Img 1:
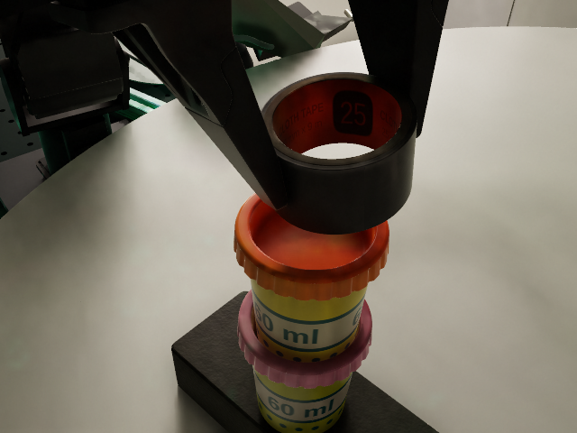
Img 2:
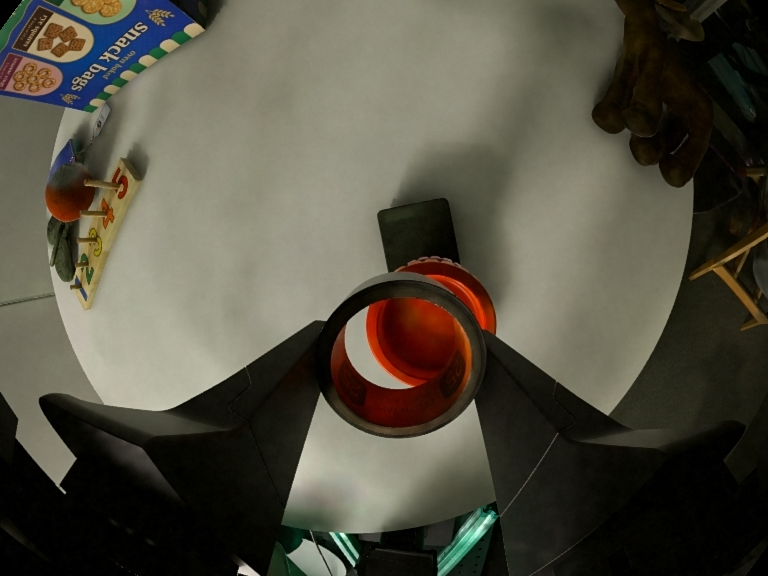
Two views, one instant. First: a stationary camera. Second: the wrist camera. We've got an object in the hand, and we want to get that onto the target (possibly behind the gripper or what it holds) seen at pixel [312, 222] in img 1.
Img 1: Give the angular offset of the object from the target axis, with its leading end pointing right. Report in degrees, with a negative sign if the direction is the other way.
5.8
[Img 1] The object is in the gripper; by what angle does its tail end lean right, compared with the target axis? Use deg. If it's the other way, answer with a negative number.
-5.8
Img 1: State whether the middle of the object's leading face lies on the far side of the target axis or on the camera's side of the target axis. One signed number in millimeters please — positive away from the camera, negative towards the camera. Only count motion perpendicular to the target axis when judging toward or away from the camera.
7
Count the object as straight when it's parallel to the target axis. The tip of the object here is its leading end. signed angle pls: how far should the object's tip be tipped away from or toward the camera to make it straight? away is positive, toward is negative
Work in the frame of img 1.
-4.6°
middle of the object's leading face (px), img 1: (338, 181)
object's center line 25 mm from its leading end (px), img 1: (335, 117)
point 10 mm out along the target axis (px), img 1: (313, 198)
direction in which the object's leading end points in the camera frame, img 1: [0.09, 0.70, 0.71]
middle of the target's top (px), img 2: (431, 329)
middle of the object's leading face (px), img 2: (400, 339)
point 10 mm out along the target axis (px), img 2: (431, 337)
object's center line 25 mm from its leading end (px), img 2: (402, 367)
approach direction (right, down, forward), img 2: [0.15, -0.13, 0.98]
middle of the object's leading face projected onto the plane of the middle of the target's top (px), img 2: (403, 330)
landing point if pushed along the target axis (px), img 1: (335, 209)
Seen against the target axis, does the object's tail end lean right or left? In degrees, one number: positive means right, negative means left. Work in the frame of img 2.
7.4
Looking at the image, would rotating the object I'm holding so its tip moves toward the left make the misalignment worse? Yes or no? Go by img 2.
Yes
